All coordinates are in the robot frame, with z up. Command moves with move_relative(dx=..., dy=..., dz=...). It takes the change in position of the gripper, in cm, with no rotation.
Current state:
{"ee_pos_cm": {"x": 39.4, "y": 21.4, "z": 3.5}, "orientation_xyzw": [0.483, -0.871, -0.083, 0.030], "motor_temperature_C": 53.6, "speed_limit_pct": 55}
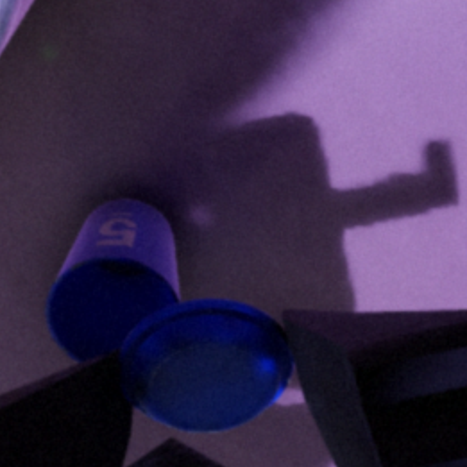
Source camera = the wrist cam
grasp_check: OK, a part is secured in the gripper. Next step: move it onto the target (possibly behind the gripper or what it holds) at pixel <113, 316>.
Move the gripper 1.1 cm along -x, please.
move_relative(dx=-1.1, dy=0.0, dz=0.0)

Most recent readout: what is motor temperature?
53.6 C
